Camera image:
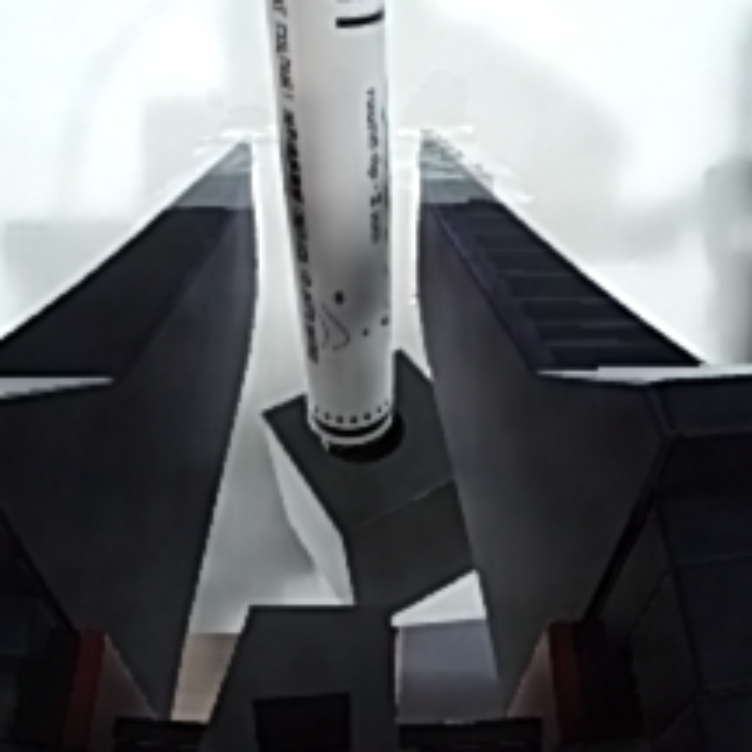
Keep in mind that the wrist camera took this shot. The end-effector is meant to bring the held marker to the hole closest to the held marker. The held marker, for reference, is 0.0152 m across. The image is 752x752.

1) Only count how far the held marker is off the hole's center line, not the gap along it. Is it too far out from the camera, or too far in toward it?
Too far in toward the camera, 9 mm.

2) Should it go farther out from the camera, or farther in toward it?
Farther out from the camera, 9 mm.

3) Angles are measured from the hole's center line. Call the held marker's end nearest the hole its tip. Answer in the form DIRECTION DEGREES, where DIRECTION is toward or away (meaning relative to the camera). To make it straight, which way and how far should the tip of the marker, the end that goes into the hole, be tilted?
toward 4

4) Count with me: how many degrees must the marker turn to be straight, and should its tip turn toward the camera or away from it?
4 degrees, toward the camera.

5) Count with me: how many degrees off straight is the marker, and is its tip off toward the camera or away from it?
4 degrees, away from the camera.

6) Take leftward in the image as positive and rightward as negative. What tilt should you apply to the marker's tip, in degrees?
-3°

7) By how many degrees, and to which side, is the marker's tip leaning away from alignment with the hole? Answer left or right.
3 degrees, left

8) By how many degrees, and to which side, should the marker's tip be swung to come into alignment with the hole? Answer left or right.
3 degrees, right

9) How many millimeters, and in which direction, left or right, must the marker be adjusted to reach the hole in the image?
2 mm, right
